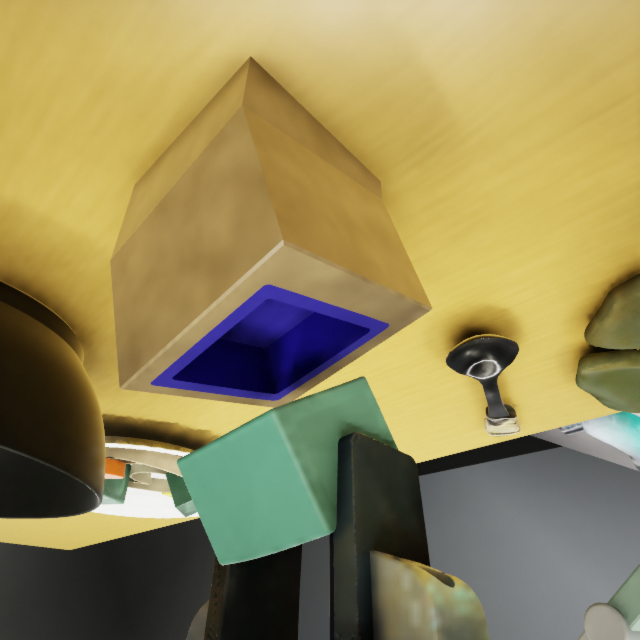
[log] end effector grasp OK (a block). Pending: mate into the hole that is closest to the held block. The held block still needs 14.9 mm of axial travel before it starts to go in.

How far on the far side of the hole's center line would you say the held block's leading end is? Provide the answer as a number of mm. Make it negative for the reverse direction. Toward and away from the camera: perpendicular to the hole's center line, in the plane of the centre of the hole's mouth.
+0.6
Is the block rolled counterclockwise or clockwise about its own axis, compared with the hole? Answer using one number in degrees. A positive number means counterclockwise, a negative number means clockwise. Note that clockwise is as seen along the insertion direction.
+3
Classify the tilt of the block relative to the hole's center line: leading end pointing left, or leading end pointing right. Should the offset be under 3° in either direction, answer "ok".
Left
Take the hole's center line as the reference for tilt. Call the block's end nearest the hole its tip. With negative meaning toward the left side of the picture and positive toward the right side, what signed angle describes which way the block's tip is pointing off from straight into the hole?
-10°
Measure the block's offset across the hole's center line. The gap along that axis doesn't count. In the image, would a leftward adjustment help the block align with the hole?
No
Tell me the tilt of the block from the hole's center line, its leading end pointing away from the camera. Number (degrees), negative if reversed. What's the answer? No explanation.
-19
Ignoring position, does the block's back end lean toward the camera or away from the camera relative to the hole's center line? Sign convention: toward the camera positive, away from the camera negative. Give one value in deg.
-19
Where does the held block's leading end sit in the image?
[270, 414]
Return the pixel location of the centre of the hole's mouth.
[274, 353]
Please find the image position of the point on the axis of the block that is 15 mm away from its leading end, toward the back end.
[297, 474]
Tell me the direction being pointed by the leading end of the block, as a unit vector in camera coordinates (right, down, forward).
[-0.43, -0.89, 0.17]
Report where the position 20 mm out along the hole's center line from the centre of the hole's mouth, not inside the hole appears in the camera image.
[293, 428]
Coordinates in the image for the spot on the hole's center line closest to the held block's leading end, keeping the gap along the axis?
[288, 408]
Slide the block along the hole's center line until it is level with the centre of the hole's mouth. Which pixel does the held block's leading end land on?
[257, 359]
